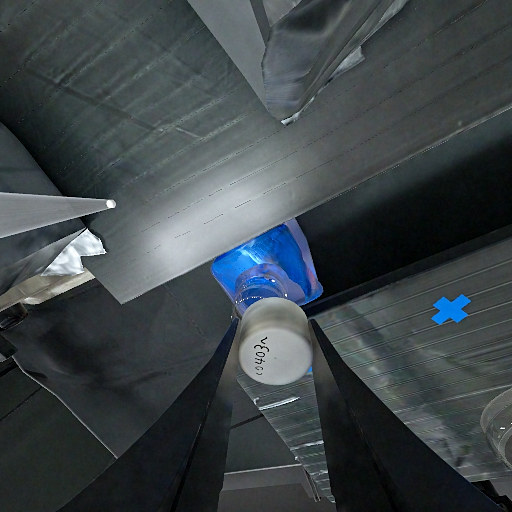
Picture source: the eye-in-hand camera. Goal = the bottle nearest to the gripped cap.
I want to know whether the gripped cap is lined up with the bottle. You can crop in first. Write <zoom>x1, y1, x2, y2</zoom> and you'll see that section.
<zoom>220, 200, 400, 380</zoom>
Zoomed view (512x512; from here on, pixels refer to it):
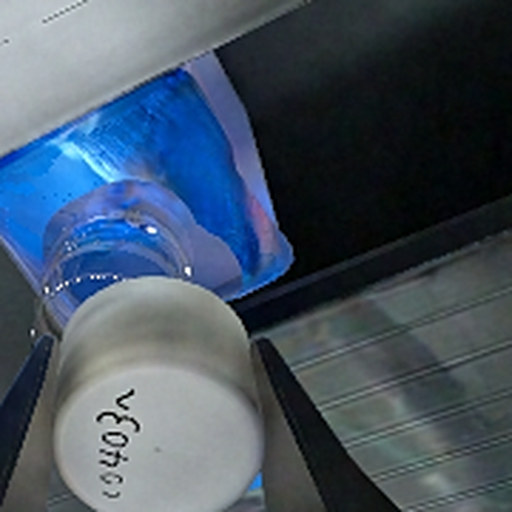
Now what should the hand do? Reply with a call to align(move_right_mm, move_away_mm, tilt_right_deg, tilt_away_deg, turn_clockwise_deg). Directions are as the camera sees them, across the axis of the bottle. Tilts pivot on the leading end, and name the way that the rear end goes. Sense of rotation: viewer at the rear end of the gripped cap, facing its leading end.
align(-11.7, 1.5, -3, 2, 0)
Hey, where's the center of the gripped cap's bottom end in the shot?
(154, 359)
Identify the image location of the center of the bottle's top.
(102, 337)
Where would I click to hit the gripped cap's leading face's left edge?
(59, 349)
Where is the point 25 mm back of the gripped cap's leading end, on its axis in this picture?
(157, 447)
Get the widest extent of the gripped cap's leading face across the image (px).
191 px
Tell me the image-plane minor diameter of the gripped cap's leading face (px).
158 px
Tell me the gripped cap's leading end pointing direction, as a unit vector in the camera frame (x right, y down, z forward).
[0.05, -0.35, 0.94]
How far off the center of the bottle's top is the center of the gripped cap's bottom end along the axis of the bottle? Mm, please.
6.9 mm
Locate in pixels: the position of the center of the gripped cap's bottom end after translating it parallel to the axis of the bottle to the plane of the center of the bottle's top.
(155, 338)
